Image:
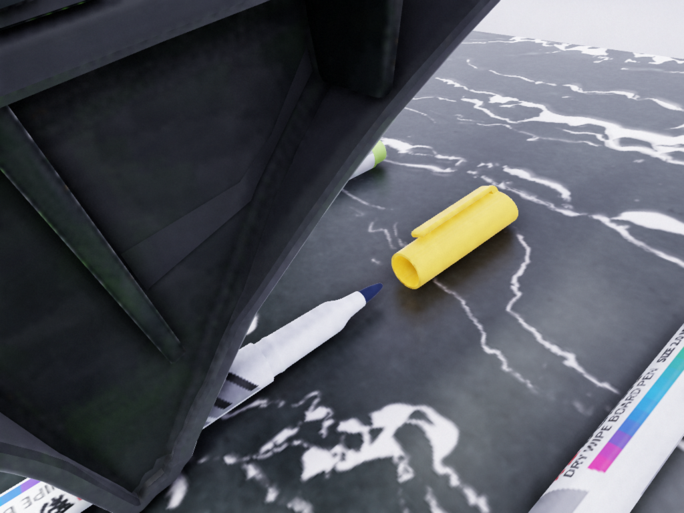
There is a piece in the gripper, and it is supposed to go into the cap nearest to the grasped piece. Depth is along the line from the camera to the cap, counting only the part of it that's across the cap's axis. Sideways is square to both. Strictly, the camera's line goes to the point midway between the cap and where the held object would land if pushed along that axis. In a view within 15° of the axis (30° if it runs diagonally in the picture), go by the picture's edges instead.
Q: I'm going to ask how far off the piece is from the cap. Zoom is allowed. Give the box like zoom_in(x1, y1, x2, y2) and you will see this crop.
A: zoom_in(280, 220, 450, 390)
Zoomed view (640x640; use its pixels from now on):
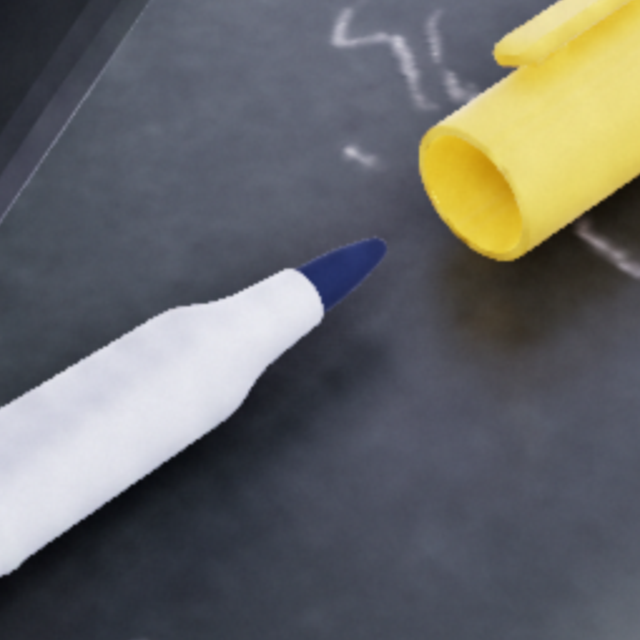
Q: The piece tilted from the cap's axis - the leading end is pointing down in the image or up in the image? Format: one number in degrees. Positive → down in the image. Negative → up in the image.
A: +1
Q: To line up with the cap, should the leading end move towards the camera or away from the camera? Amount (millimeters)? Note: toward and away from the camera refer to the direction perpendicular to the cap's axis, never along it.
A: Towards, 2.1 mm
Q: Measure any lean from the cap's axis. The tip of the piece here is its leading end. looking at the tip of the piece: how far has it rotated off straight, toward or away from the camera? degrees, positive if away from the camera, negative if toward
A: +2°
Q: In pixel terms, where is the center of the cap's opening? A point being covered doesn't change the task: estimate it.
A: (471, 194)
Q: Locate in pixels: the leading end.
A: (384, 243)
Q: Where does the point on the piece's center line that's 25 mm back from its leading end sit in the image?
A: (93, 430)
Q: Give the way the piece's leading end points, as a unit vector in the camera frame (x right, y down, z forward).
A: [0.77, -0.44, 0.47]
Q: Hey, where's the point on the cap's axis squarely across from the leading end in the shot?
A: (402, 243)
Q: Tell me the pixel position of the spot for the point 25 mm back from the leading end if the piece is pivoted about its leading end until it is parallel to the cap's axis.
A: (95, 441)
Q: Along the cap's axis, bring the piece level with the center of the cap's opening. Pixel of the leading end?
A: (453, 195)
